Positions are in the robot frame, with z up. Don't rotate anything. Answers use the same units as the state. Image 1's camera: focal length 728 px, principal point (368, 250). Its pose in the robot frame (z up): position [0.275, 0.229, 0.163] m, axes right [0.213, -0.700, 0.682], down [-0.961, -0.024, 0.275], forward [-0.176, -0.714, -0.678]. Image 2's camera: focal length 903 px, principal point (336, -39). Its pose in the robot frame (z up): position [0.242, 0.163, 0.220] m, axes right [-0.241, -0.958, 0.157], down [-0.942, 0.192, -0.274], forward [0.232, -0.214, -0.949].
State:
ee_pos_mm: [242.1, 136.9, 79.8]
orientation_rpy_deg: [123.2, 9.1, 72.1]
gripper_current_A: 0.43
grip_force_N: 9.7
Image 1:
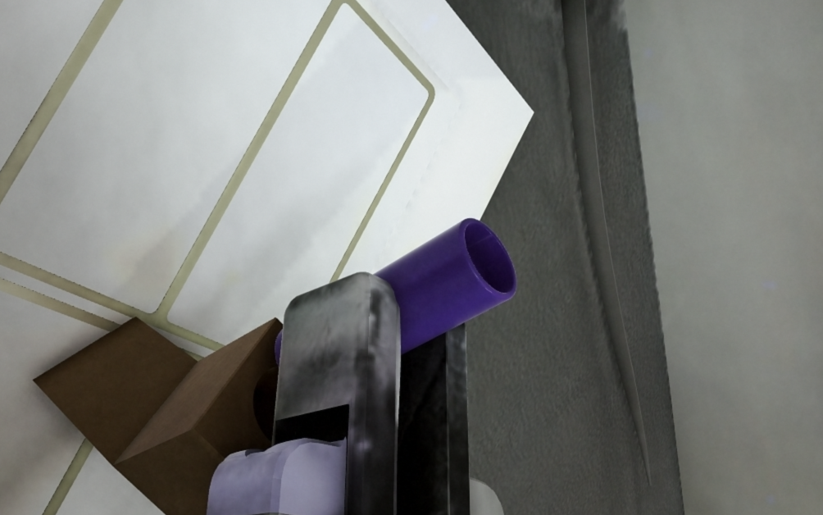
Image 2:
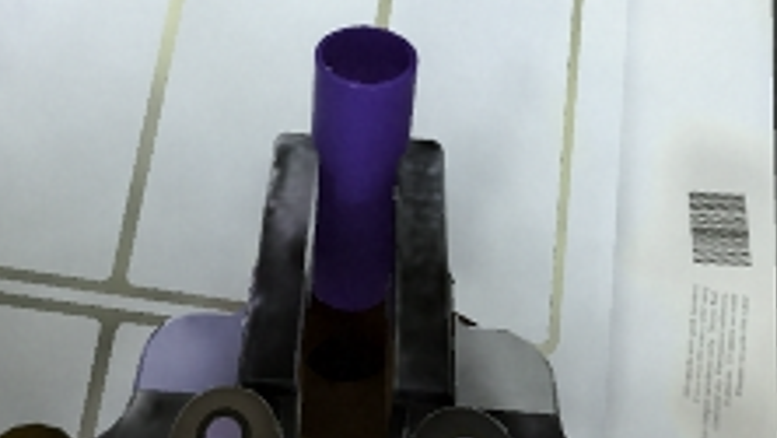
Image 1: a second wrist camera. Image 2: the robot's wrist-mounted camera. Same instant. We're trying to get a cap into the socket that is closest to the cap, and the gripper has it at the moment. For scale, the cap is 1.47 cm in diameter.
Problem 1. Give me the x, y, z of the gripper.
[242.1, 136.9, 79.8]
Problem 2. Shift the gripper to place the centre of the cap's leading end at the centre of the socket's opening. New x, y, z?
[233.8, 140.0, 81.6]
